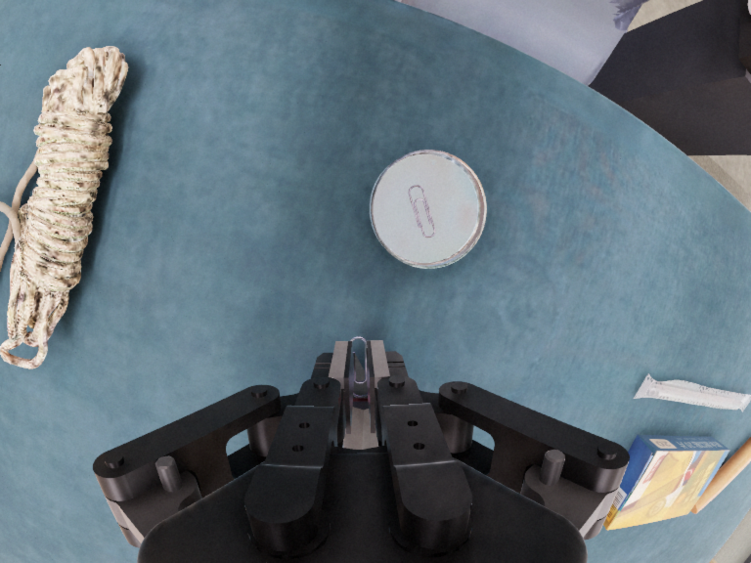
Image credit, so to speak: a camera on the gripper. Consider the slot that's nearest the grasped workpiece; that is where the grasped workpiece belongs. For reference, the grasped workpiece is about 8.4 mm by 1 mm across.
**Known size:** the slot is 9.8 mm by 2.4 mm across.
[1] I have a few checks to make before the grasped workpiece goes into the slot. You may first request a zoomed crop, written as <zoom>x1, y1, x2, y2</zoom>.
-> <zoom>300, 320, 400, 420</zoom>
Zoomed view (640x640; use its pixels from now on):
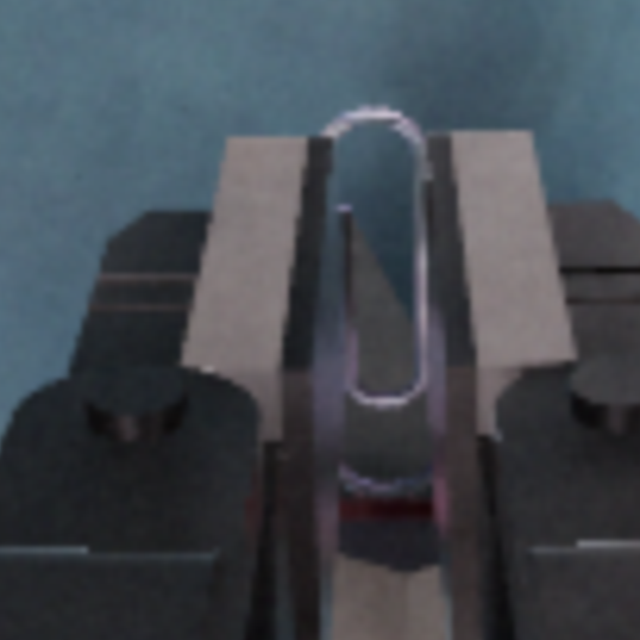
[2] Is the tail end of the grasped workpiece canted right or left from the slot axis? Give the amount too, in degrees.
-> Left, 4.1°
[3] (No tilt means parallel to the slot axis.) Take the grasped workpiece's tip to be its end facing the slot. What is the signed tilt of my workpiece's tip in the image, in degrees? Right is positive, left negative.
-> 4.1°
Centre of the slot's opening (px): (398, 509)
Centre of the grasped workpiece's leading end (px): (389, 497)
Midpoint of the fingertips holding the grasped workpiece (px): (383, 316)
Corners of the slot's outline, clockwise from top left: (324, 500), (469, 500), (472, 517), (326, 518)
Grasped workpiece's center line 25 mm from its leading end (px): (378, 161)
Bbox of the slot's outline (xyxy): [324, 500, 472, 518]
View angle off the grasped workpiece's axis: 61.1°
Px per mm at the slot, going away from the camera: 7.2
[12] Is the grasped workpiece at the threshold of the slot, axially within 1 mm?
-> Yes
